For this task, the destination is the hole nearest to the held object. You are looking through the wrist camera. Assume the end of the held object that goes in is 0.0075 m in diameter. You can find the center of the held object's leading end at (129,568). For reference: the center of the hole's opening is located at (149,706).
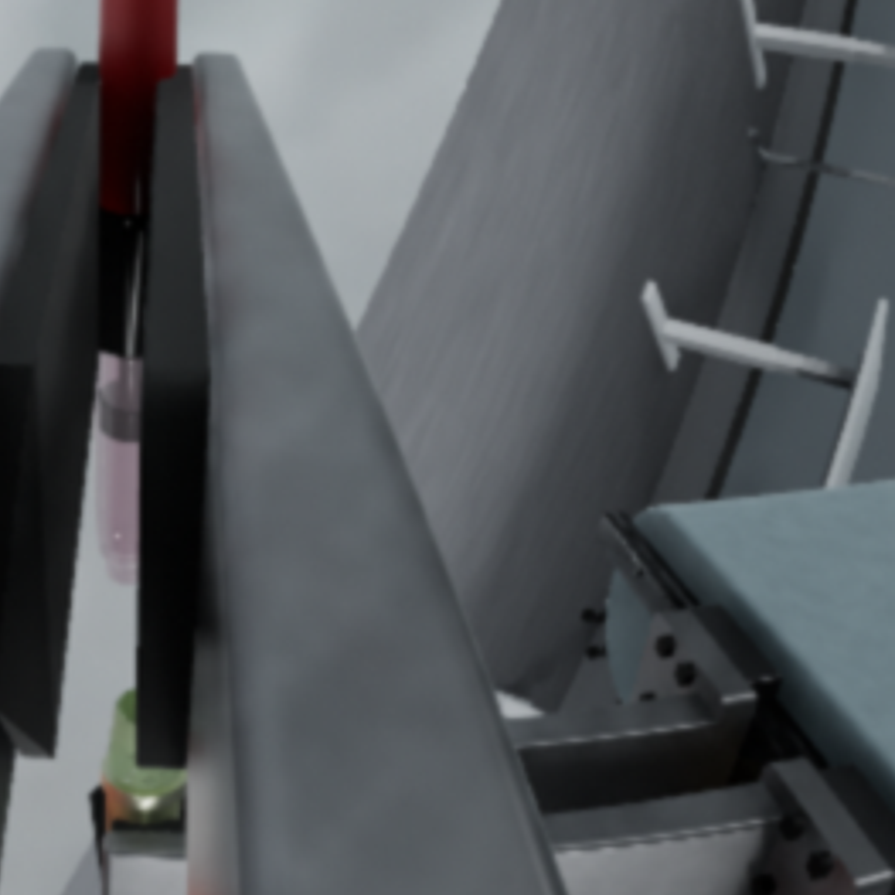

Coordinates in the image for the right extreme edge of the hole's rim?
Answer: (179,707)

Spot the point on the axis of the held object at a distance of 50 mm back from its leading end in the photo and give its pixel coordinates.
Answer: (135,132)

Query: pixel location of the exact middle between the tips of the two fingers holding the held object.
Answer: (132,207)

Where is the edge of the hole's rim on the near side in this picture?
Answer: (148,724)

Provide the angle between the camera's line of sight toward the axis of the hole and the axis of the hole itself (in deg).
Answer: 51°

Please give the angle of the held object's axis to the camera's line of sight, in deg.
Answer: 47°

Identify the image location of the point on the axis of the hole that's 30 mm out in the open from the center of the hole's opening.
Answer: (161,489)

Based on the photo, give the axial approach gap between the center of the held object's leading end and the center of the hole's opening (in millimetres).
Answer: 20.7 mm

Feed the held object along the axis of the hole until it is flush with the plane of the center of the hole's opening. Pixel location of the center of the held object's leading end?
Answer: (123,711)

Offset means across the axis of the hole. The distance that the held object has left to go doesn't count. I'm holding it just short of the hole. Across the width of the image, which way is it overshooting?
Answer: To the left.

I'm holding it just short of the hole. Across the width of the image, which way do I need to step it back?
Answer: To the right.

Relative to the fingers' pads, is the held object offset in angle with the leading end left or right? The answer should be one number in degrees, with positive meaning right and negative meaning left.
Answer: 0

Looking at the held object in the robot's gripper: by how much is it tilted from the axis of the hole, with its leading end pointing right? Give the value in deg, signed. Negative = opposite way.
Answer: 1

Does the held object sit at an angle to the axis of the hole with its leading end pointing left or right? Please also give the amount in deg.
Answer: right, 1°

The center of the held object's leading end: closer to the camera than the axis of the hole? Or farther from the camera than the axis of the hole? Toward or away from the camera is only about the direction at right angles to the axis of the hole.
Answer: closer

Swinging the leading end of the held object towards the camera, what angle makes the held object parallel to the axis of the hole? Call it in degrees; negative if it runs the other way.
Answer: 11

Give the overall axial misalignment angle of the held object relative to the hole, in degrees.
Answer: 12°
